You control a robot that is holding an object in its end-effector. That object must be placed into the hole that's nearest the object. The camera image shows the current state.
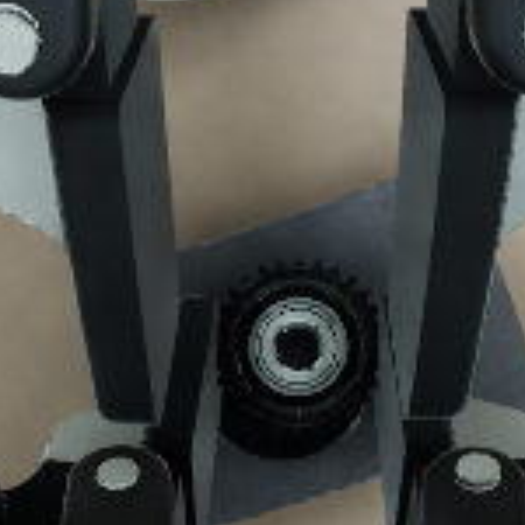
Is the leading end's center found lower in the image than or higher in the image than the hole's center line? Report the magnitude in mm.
higher, 5.0 mm
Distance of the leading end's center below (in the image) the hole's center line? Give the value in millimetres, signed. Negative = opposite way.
-5.0
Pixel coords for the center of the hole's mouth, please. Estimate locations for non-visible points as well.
(282, 378)
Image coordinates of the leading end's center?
(298, 348)
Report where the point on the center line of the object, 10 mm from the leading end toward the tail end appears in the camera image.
(298, 346)
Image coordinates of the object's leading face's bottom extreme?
(299, 432)
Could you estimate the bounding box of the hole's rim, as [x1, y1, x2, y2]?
[195, 292, 370, 463]
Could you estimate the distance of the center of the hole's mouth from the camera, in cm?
14.6 cm
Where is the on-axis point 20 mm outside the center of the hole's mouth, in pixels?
(282, 378)
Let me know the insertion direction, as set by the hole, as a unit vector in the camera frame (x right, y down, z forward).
[0.09, 0.33, 0.94]
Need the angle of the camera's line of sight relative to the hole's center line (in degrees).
0°
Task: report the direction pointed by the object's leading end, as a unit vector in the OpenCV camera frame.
[0.11, 0.33, 0.94]
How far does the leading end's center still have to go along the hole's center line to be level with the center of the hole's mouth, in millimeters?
Hard to tell from nearly end-on: roughly 0 to 6 mm. A look from the side would help.
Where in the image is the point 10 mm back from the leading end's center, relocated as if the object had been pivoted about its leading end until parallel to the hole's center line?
(299, 347)
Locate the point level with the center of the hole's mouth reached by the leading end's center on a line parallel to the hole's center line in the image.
(298, 349)
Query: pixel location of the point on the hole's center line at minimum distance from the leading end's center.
(282, 378)
